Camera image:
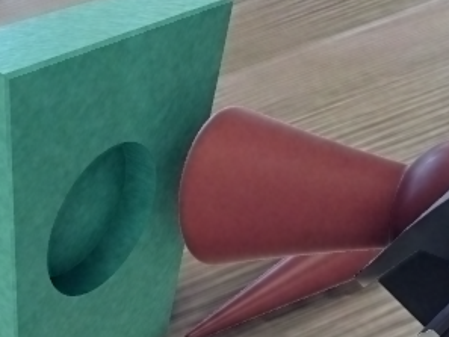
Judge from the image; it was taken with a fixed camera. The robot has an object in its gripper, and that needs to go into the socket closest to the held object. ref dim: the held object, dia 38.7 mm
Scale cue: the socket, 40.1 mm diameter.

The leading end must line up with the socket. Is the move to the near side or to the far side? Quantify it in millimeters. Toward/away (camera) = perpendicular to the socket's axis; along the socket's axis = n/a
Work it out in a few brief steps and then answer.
Leading end at [218, 187], socket at [105, 222]
Gap along the axis ≈ 14.3 mm
Pushed straight in, it lands at [171, 166]
Its miss has a component of 33.7 px to the far side
Scale that way ≈ 1.9 px/mm
Offset = 33.7 / 1.9 = 17.7 mm
Final answer: near side, 17.7 mm
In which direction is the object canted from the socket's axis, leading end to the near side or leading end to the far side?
far side
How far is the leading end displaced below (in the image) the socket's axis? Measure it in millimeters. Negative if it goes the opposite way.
-19.5
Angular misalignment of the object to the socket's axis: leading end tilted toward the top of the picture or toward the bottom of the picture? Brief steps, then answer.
Leading end at [218, 187]
30 mm back along its center line: [342, 204]
If it were straight, that would be at [334, 238]
The difference has a component of 32.3 px toward the top of the picture
At about 4.76 px/mm, that's 32.3 / 4.76 = 6.8 mm
Its back end leans asin(6.8 / 30) = 13° that way, so its leading end points toward the bottom of the picture
Final answer: down
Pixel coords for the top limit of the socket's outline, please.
[143, 145]
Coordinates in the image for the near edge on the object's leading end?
[179, 166]
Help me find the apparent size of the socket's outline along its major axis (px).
169 px
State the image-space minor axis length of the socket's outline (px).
84 px
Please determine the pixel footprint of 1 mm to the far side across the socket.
2.1
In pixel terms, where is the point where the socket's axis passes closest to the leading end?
[153, 248]
